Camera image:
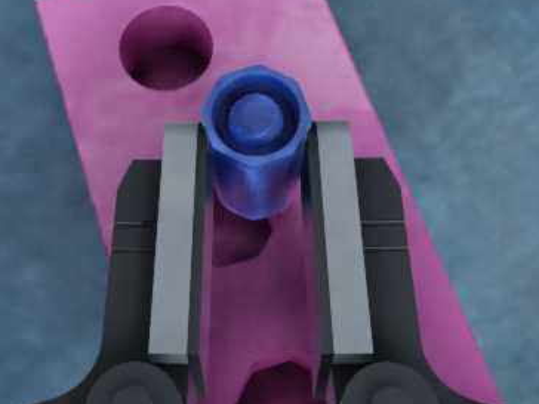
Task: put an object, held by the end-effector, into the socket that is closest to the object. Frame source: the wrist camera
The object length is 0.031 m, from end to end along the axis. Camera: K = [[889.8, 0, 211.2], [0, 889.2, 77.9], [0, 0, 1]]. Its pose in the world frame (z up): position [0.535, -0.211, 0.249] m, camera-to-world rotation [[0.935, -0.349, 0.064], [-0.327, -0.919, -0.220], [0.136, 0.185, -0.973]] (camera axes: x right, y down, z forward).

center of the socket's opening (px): [223, 213]
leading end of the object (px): [256, 178]
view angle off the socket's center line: 15.2°
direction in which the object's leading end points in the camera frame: [0.05, 0.41, 0.91]
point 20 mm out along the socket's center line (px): [221, 182]
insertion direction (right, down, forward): [0.03, 0.40, 0.91]
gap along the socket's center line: 13.2 mm
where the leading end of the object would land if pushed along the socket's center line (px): [255, 198]
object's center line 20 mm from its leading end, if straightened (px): [257, 140]
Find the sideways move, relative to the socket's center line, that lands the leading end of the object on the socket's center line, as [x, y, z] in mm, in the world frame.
[-6.7, -0.2, 0.6]
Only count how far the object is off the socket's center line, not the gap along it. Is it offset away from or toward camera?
Away
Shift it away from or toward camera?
Toward
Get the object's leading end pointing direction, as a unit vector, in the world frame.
[-0.04, -0.59, -0.80]
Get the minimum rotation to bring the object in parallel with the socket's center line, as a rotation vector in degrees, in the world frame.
[1, 0, 0]
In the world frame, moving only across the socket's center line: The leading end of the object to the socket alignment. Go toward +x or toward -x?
-x
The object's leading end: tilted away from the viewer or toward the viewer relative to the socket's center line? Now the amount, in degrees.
0.5° toward
